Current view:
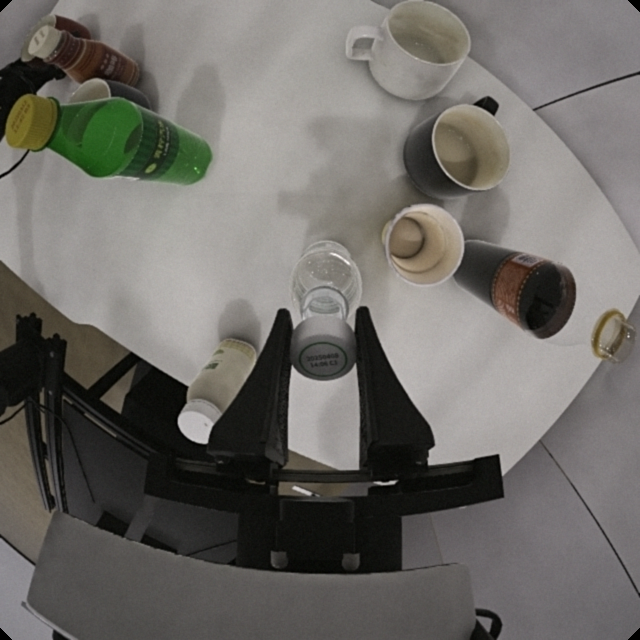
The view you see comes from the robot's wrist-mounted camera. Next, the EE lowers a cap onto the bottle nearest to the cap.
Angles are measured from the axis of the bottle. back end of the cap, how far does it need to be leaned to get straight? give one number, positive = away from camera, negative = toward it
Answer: -17°

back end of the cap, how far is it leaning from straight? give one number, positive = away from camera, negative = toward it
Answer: +17°

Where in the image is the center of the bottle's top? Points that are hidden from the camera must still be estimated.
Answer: [324, 316]

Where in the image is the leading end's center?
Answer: [323, 339]

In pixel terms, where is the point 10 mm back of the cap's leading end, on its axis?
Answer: [323, 353]

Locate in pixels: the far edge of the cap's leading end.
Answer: [322, 362]

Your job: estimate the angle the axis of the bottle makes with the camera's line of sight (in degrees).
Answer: 19 deg

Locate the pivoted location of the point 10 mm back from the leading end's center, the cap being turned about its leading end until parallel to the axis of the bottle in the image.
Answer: [323, 348]

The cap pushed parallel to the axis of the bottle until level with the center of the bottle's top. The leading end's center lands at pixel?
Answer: [324, 316]

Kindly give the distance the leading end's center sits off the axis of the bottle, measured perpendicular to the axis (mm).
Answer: 0.2 mm

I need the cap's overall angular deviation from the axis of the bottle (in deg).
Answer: 17 deg
